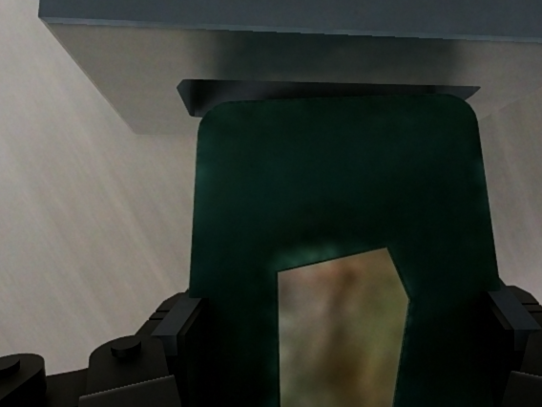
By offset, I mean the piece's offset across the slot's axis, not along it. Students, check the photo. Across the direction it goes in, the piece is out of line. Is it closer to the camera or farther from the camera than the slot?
Farther
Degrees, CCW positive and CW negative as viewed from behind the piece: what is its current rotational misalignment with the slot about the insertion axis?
12.7°
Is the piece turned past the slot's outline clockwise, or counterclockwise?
counterclockwise
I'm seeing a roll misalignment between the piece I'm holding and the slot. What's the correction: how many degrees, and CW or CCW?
12.7° CW
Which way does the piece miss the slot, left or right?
right
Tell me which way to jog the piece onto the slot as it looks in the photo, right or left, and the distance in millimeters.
Left, 2.3 millimeters
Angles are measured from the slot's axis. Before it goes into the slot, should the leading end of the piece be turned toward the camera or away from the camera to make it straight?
toward
